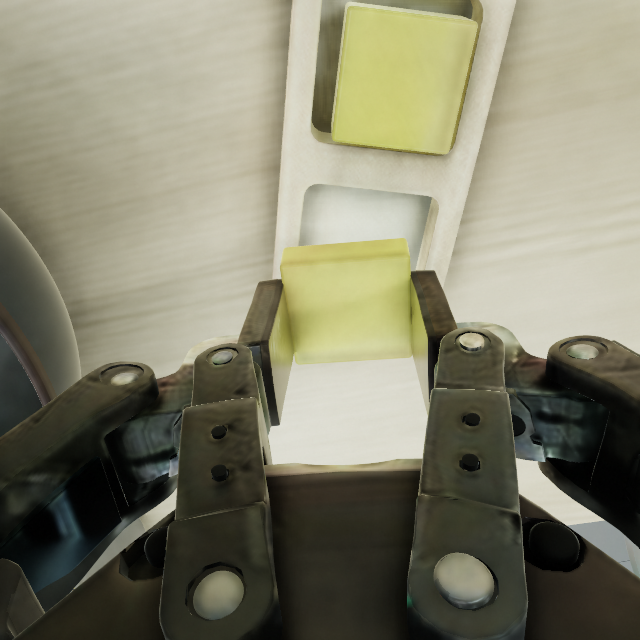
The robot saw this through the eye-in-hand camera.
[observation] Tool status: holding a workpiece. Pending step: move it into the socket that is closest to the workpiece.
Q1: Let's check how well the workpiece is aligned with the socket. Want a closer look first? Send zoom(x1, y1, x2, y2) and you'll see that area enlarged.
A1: zoom(220, 80, 500, 360)
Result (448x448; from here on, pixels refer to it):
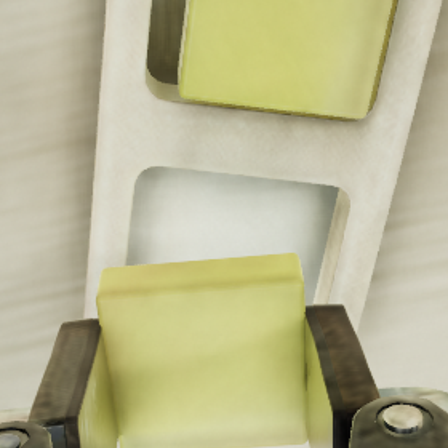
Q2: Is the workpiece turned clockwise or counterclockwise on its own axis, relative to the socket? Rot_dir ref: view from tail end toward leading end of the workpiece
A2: Counterclockwise
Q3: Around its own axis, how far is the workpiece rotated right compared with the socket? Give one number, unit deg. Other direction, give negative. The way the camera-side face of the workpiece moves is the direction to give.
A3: -12
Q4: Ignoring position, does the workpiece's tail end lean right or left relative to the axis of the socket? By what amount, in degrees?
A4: Left, 2 degrees
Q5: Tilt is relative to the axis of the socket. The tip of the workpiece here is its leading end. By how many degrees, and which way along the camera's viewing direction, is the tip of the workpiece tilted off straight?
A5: 2° toward the camera
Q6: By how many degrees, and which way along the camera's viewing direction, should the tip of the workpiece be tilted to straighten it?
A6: 2° away from the camera
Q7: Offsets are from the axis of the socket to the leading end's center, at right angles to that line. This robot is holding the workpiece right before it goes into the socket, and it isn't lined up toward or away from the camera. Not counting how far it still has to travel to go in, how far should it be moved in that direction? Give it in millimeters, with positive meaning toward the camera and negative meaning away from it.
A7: +2.4 mm
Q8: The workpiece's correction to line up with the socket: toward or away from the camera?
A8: Toward
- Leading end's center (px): (206, 341)
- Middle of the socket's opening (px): (229, 275)
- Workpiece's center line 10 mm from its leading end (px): (206, 372)
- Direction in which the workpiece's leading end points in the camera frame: [0.04, -0.56, 0.83]
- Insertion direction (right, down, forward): [0.01, -0.53, 0.85]
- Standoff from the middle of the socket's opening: 20.2 mm
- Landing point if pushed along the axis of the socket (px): (202, 289)
